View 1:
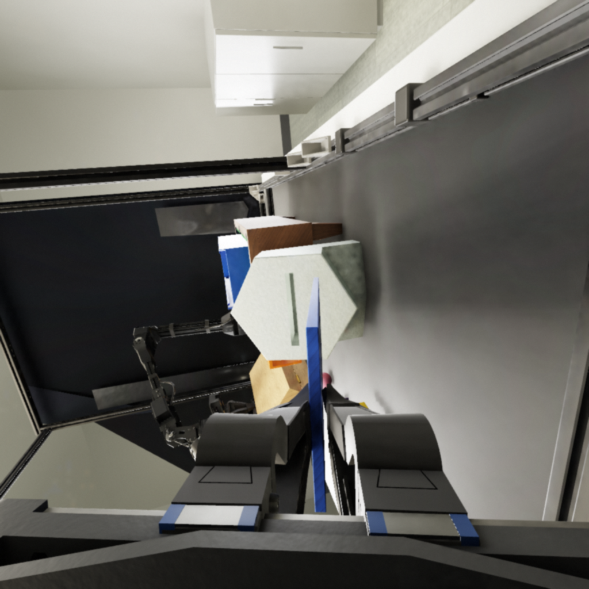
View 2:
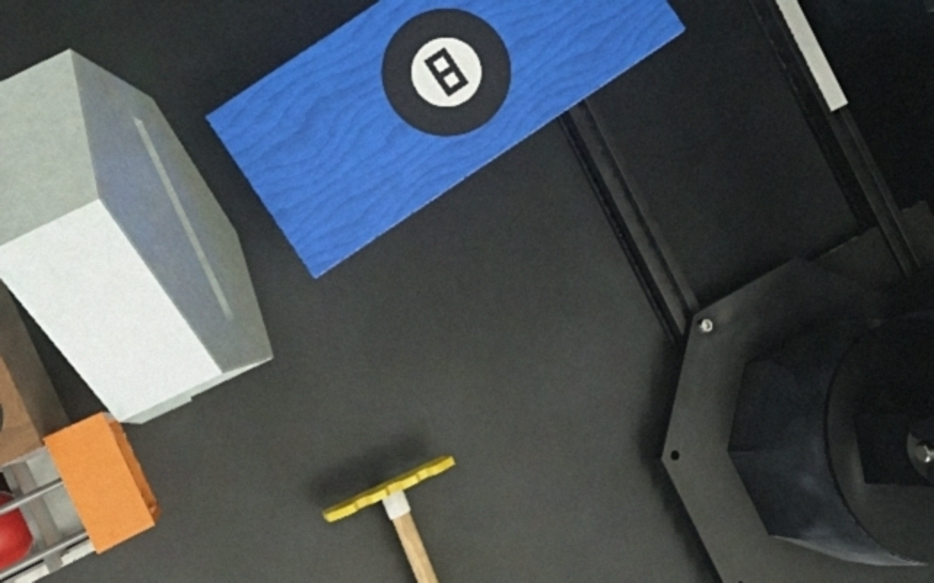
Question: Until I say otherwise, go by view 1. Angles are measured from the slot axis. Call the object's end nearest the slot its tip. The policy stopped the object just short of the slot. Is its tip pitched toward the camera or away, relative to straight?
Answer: Its tip is pitched away from the camera.

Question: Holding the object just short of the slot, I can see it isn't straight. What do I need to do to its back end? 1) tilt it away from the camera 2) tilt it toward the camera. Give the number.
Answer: 1

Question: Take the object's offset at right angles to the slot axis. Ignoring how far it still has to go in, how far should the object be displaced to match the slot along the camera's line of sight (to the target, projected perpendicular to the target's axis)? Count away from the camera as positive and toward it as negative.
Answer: +8.9 mm

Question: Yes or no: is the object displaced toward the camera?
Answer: Yes

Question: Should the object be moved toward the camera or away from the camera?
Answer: away from the camera

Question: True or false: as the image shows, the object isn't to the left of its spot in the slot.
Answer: True

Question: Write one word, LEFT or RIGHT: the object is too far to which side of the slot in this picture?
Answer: RIGHT
